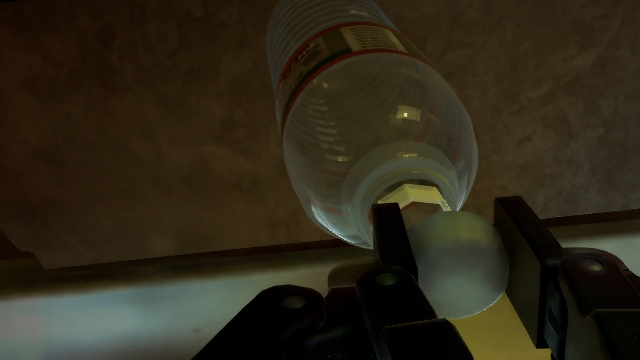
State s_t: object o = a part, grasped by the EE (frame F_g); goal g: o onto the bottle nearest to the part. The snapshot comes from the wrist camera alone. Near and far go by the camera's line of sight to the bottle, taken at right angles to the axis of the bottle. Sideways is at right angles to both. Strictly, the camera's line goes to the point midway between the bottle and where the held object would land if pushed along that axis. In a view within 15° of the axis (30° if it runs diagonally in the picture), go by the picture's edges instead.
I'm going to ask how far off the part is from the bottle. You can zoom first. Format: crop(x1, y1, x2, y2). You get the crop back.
crop(320, 130, 530, 340)
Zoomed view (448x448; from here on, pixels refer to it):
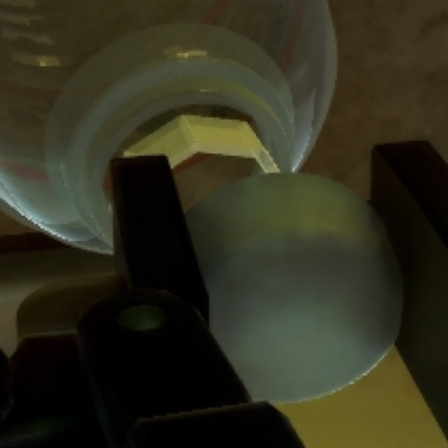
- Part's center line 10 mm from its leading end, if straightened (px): [298, 314]
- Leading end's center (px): [272, 265]

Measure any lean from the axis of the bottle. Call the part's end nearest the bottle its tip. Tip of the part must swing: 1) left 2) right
1

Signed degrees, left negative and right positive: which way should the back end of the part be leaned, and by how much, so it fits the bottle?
+7°
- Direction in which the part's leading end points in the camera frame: [-0.01, -0.52, 0.85]
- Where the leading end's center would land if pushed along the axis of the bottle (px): [248, 219]

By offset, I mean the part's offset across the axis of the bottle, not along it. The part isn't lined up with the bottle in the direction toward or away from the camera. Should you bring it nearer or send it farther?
Nearer
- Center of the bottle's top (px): [207, 217]
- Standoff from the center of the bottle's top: 10.5 mm
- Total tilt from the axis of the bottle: 7°
